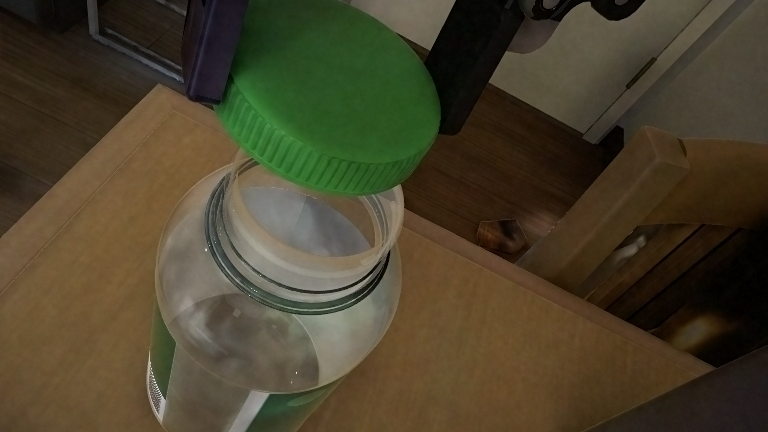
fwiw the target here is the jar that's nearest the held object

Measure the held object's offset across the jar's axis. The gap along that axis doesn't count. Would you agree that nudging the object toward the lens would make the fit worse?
No
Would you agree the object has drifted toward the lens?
No
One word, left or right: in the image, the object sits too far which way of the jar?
left
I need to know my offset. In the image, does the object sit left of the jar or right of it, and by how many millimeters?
Left of it, 8.1 mm
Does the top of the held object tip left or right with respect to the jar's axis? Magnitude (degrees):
right, 4.3°
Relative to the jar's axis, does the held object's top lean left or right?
right
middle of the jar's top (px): (323,183)
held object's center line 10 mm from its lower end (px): (337,74)
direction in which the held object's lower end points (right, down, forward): [-0.43, 0.53, 0.74]
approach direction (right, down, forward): [-0.36, 0.55, 0.75]
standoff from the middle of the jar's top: 14.6 mm
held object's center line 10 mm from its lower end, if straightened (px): (335,73)
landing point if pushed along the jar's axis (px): (309,138)
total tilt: 4.4°
